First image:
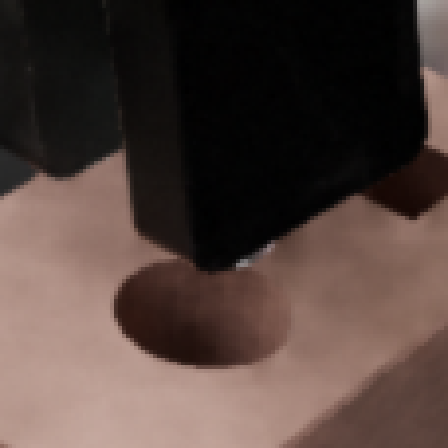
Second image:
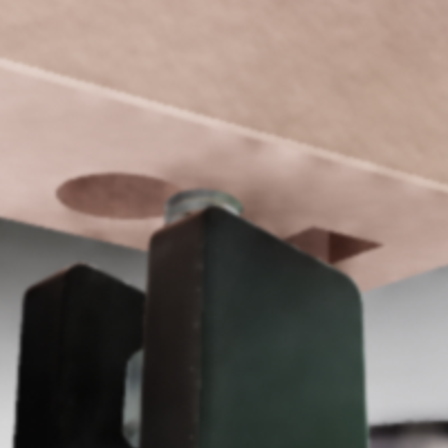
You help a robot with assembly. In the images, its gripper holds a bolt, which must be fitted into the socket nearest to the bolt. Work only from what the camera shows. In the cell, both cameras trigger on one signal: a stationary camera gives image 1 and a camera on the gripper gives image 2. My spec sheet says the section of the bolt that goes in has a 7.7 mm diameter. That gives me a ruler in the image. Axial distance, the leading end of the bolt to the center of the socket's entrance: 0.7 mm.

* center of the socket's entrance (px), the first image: (204, 311)
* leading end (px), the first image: (222, 240)
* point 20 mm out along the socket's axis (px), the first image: (229, 78)
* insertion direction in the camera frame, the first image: [-0.02, 0.79, 0.61]
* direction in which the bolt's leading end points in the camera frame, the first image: [0.15, 0.79, 0.59]
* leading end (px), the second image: (203, 208)
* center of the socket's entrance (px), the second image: (121, 197)
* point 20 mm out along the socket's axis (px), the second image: (110, 394)
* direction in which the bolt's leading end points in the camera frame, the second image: [0.11, -0.90, 0.43]
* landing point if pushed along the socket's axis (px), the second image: (203, 202)
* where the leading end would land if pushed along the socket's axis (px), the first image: (221, 247)

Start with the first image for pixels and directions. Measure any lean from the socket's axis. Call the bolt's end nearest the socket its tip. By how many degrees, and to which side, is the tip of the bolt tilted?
9.6° to the right

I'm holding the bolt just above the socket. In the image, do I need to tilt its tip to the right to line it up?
No

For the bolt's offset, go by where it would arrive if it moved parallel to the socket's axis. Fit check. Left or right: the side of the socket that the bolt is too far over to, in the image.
Right

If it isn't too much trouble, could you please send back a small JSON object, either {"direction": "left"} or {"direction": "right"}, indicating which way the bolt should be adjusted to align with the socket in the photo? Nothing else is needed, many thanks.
{"direction": "left"}

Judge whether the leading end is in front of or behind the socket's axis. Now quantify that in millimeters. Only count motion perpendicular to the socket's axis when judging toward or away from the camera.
8.1 mm behind

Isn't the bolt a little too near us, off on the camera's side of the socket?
No

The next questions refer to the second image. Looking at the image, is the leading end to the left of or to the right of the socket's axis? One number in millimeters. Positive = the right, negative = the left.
+8.1

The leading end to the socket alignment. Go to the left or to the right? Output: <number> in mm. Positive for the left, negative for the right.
+8.1
